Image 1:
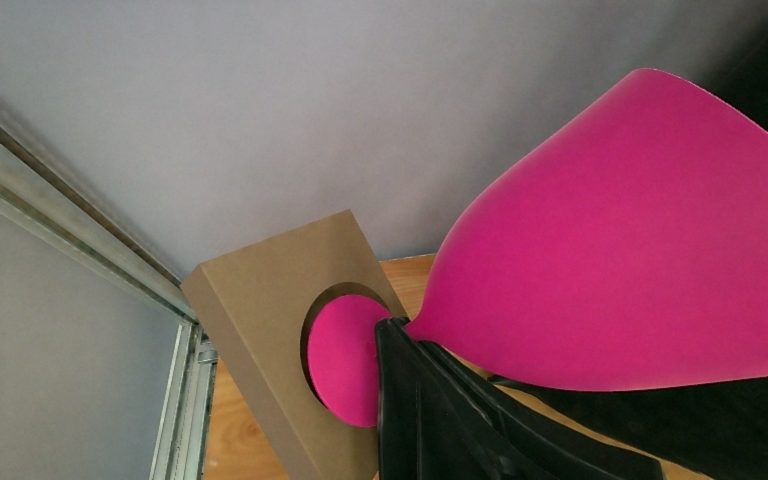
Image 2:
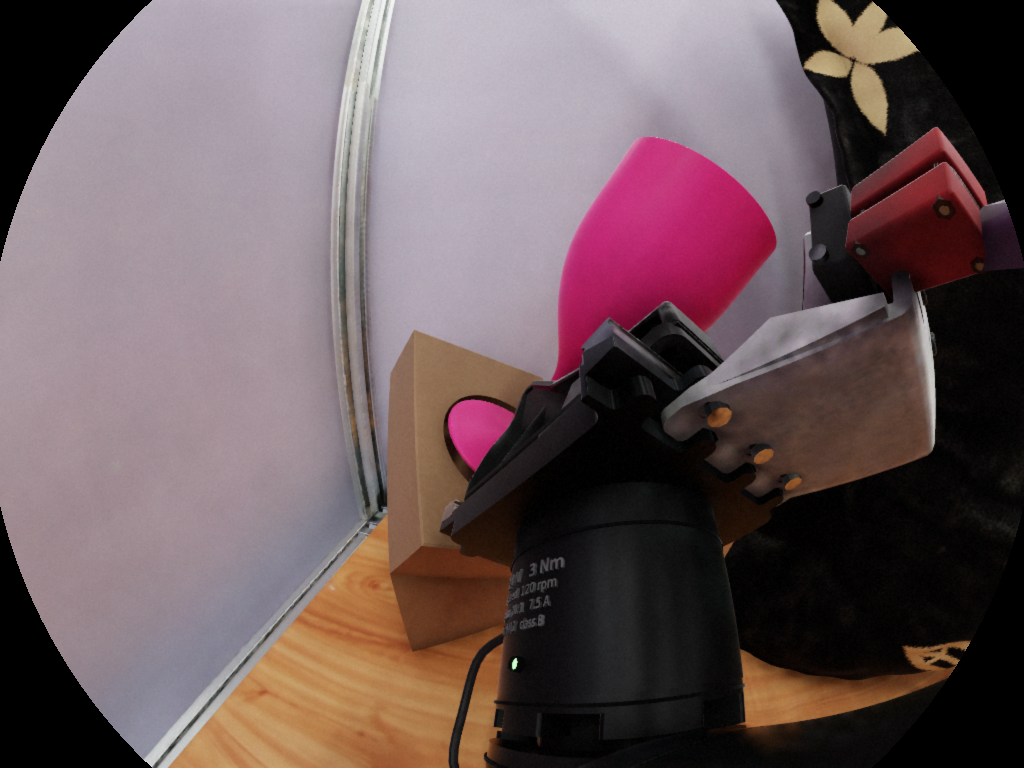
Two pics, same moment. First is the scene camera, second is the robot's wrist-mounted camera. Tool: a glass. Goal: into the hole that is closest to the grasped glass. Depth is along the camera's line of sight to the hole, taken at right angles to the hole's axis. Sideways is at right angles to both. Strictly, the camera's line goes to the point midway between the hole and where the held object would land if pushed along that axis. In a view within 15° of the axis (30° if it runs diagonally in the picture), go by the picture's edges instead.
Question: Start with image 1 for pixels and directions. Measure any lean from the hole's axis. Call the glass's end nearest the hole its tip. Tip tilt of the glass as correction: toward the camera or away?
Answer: As correction, the tip should be tilted 2° toward the camera.
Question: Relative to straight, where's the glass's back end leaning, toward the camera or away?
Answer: It's leaning toward the camera.
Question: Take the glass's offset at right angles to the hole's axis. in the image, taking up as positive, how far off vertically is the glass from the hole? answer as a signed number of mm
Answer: -6.8 mm
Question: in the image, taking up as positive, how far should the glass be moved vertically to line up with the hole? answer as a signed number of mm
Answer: +6.8 mm
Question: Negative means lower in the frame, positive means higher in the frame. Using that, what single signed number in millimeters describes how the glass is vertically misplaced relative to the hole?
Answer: -6.8 mm
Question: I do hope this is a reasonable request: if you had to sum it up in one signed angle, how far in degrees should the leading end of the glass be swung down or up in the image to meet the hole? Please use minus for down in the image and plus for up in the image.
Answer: +9°
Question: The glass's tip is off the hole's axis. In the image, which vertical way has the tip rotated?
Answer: Down
